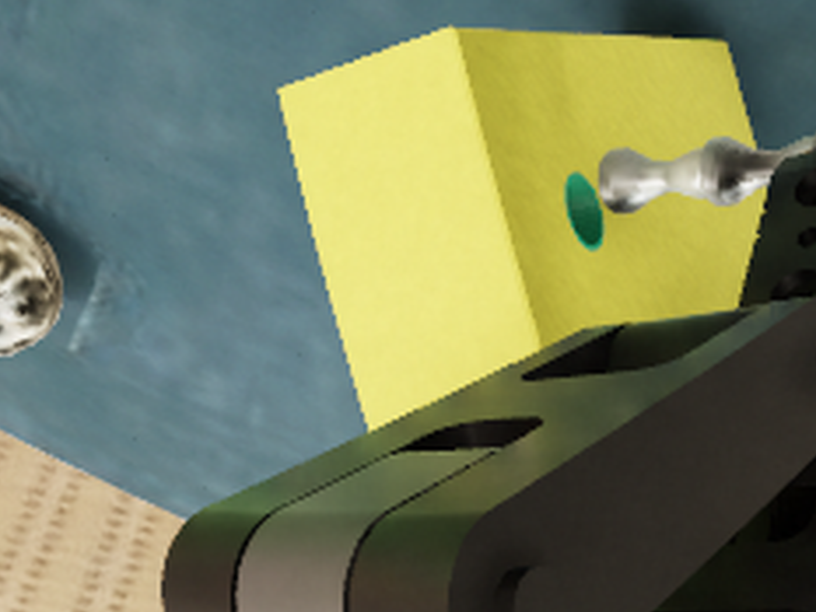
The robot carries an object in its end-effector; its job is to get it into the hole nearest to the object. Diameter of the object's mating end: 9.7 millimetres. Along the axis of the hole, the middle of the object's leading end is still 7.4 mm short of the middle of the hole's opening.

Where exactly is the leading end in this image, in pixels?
(615, 181)

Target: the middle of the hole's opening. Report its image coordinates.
(584, 211)

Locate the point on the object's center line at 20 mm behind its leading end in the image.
(731, 170)

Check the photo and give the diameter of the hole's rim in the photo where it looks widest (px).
71 px

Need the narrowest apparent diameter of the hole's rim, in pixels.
30 px

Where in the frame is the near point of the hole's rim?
(569, 216)

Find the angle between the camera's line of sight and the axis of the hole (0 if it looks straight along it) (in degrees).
65 degrees

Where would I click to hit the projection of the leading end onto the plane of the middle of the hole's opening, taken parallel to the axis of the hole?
(571, 193)

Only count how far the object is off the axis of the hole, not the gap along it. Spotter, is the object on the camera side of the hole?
Yes

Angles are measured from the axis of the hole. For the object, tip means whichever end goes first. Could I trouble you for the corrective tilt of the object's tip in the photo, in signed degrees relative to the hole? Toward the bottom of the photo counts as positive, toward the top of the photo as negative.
+8°

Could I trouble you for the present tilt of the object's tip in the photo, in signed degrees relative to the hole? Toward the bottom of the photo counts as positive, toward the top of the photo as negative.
-8°

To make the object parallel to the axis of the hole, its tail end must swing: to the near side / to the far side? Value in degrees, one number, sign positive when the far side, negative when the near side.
12
